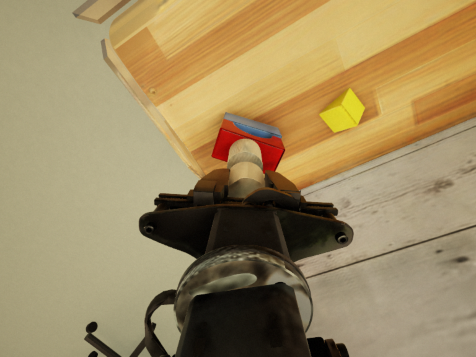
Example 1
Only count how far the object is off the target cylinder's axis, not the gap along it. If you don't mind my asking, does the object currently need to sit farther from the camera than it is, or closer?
closer

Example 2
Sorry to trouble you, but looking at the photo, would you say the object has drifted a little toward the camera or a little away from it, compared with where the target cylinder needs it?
away

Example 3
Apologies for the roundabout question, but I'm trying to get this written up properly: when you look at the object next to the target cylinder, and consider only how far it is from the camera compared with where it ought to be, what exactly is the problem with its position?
It's too far from the camera

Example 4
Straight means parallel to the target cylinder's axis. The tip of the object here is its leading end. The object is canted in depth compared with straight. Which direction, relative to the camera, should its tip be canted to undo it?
Toward the camera
